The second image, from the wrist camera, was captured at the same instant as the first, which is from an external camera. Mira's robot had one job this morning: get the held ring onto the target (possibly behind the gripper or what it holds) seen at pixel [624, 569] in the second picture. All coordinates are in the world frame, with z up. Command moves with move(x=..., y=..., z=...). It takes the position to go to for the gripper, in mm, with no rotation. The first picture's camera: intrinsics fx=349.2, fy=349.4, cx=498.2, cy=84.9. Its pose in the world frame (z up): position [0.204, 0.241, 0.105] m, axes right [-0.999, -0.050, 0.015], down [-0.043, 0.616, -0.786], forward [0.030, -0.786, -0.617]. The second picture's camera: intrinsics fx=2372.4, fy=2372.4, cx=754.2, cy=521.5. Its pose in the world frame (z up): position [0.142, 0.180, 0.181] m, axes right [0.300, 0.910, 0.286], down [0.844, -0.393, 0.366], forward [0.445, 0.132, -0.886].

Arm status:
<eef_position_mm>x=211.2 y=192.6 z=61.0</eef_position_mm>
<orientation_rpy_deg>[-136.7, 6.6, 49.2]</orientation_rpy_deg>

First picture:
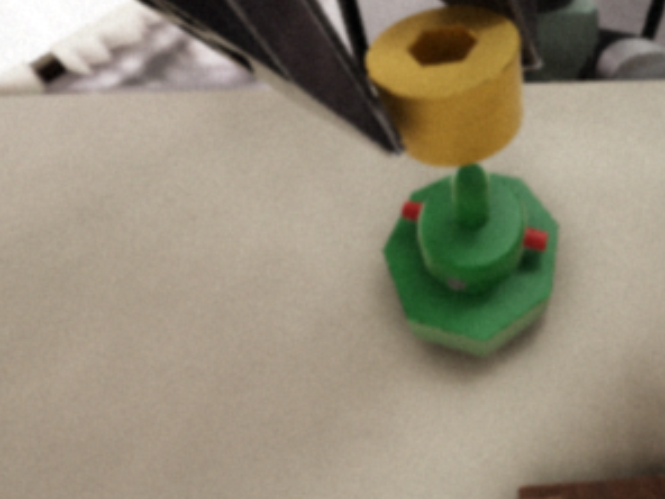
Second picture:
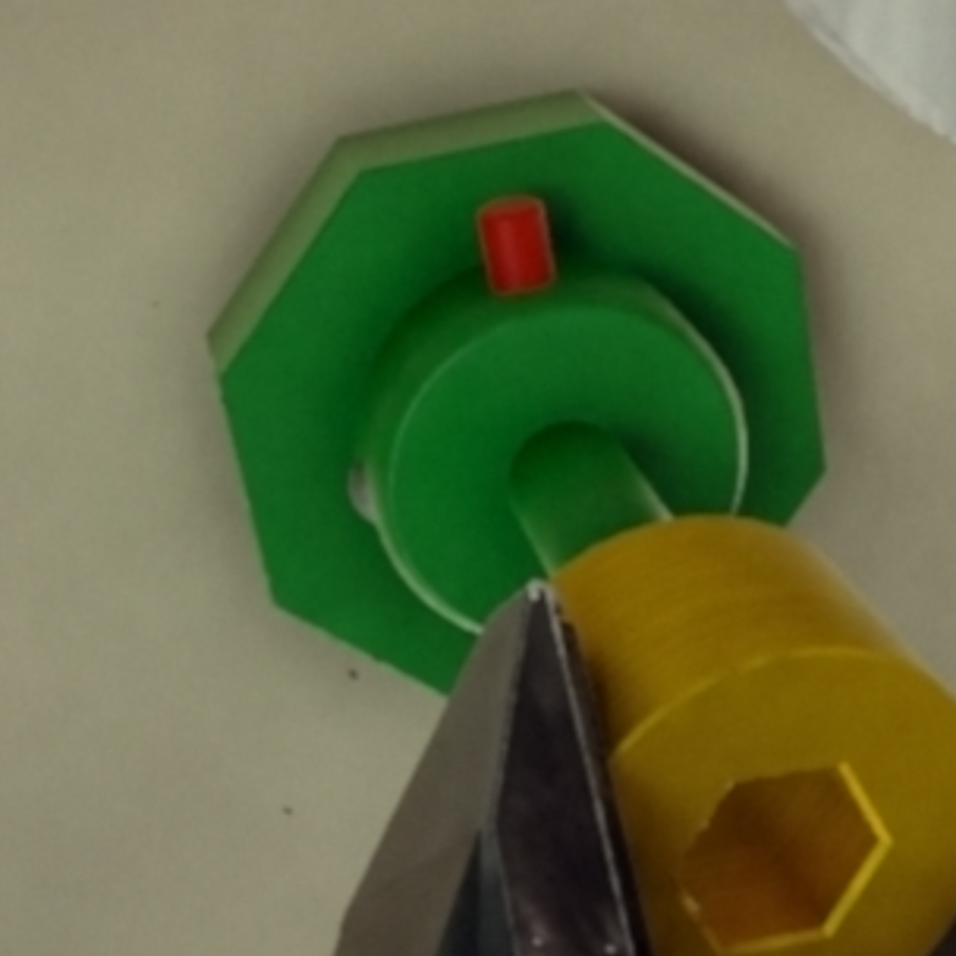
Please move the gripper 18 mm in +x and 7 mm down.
move(x=229.2, y=192.6, z=54.0)

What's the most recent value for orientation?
[-136.7, 6.6, 49.2]
